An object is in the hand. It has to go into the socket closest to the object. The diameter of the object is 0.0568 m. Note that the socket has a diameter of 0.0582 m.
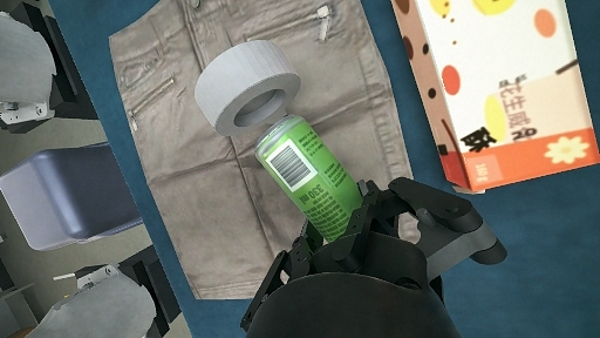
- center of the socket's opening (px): (260, 109)
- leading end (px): (274, 131)
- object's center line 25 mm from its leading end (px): (291, 151)
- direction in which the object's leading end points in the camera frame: [-0.64, -0.77, -0.05]
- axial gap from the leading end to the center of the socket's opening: 26.3 mm
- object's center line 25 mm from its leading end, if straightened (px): (288, 153)
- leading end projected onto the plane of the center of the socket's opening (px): (258, 107)
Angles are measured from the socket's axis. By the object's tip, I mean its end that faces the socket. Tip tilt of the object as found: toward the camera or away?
As found, the tip is tilted 2° toward the camera.
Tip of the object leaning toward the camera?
Yes
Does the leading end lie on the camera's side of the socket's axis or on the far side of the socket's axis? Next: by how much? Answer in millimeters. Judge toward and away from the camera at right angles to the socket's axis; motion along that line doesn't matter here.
Can't tell exactly from this view: somewhere between 12.0 mm to the camera's side and 1.0 mm to the far side. I'd look again from closer, or from another side.
